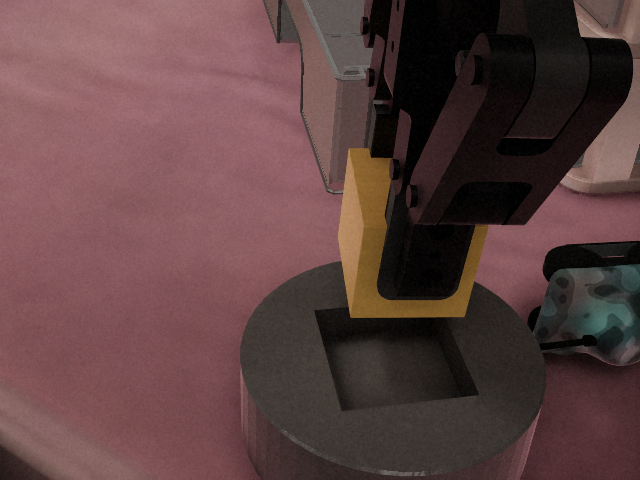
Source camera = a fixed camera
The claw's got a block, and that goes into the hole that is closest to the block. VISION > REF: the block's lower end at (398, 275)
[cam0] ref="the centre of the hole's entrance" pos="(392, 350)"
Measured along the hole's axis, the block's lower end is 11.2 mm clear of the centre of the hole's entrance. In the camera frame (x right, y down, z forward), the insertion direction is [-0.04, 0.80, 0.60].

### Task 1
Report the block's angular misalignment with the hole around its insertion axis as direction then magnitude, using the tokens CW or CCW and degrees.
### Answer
CW 6
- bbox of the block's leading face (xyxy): [337, 237, 464, 318]
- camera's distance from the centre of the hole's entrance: 25.4 cm
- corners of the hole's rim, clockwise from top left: (314, 310), (436, 298), (479, 395), (341, 411)
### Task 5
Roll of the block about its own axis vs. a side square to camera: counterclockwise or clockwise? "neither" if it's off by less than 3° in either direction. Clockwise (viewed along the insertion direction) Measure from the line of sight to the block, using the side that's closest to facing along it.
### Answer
counterclockwise
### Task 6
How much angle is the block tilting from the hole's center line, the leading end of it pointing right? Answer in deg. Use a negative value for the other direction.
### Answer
-3
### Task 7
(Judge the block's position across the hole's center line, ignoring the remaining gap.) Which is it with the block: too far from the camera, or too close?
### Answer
Too far from the camera, 19.8 mm.
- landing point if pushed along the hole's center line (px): (394, 304)
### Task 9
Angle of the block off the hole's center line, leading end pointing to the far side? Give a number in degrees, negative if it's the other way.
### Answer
3
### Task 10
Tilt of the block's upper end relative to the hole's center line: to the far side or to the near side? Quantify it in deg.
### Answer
near side, 3°
